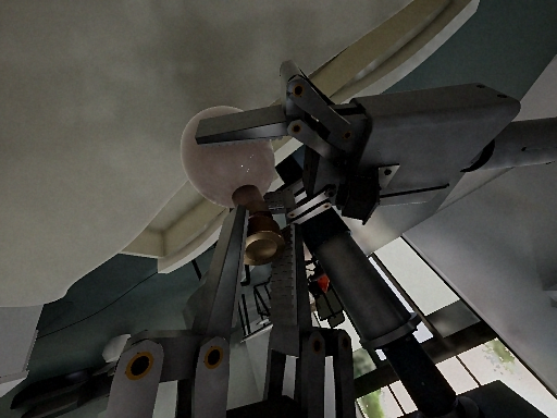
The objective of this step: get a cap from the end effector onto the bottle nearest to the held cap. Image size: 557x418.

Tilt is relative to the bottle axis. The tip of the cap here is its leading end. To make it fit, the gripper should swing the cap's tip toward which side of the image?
Left
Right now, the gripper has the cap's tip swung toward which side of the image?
Right
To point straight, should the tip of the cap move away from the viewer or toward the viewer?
toward
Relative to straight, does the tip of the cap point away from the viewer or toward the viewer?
away
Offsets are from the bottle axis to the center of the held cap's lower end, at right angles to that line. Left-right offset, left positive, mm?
3 mm
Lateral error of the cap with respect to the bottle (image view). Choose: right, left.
Left
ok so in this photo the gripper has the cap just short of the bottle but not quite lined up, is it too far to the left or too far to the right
too far to the left
